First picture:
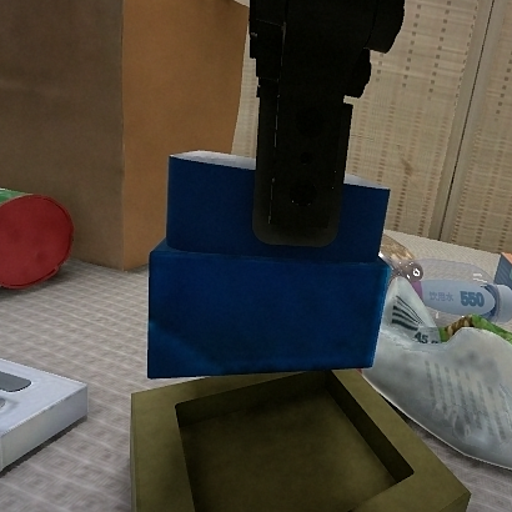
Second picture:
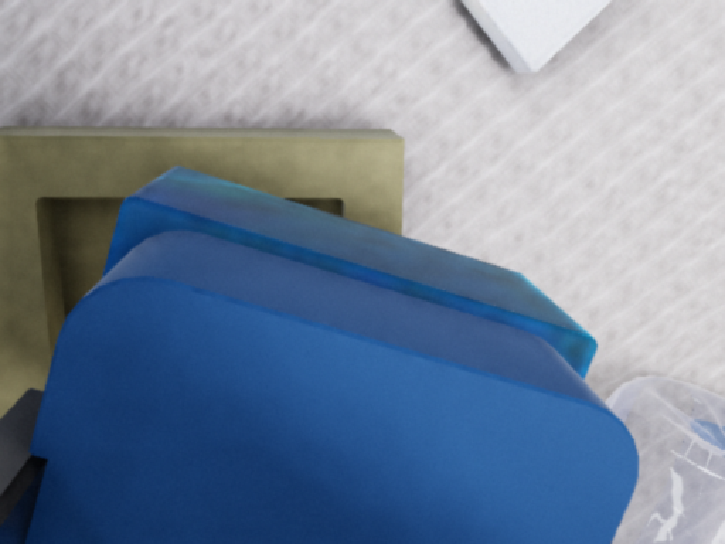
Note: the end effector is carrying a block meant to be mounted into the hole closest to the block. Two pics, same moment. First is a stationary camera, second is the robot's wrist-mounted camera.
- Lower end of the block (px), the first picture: (269, 320)
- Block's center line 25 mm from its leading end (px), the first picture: (276, 259)
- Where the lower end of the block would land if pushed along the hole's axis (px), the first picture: (260, 398)
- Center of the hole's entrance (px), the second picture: (198, 341)
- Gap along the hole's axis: 35.1 mm
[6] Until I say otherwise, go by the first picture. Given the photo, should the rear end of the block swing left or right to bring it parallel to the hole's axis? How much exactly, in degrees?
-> Right, 0.8°
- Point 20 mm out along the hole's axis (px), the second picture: (184, 376)
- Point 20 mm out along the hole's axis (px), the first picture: (297, 389)
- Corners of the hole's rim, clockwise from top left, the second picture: (35, 197), (344, 198), (342, 469), (62, 475)
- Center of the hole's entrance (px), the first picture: (290, 437)
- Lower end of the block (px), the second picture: (300, 388)
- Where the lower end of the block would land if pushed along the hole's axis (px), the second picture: (302, 325)
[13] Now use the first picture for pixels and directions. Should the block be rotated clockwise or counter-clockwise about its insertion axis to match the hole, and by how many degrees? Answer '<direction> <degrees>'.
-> counter-clockwise 17.6
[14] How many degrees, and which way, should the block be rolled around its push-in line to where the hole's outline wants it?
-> 17.6° counterclockwise.
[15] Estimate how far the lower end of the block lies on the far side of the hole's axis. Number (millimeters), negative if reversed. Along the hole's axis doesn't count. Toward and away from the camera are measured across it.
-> 19.6
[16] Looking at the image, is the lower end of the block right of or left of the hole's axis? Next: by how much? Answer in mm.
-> Left, 13.2 mm
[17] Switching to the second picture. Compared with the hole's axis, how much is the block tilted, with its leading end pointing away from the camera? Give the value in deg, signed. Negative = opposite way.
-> 0.8
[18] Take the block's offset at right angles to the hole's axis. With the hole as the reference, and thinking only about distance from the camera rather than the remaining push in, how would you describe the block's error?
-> Closer to the camera than the target
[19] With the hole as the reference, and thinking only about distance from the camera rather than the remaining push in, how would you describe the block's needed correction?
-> Further from the camera
